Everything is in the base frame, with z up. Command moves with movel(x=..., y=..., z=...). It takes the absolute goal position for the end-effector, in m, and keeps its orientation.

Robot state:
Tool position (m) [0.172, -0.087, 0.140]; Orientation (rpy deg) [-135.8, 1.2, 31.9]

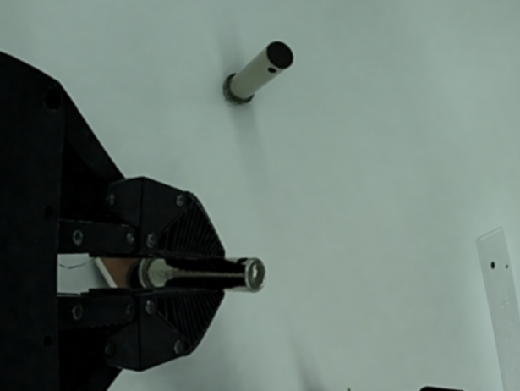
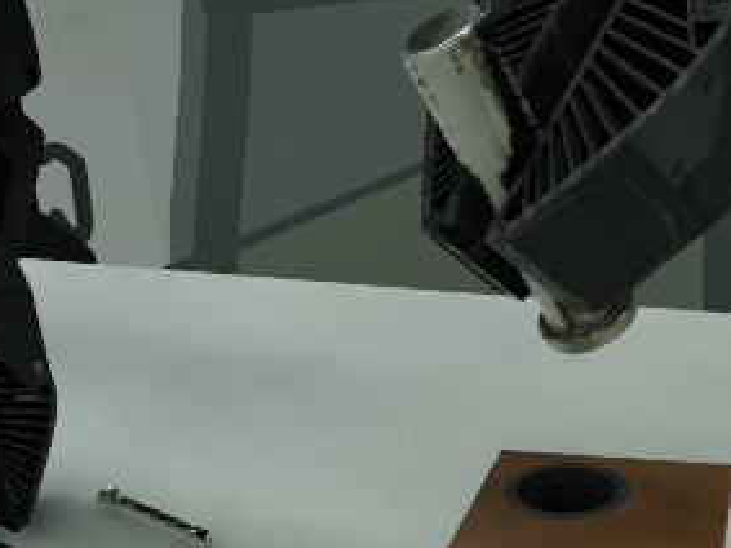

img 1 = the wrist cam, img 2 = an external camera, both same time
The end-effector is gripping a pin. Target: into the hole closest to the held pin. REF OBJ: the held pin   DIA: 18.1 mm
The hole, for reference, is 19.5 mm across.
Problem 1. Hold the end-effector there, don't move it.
movel(x=0.172, y=-0.087, z=0.140)
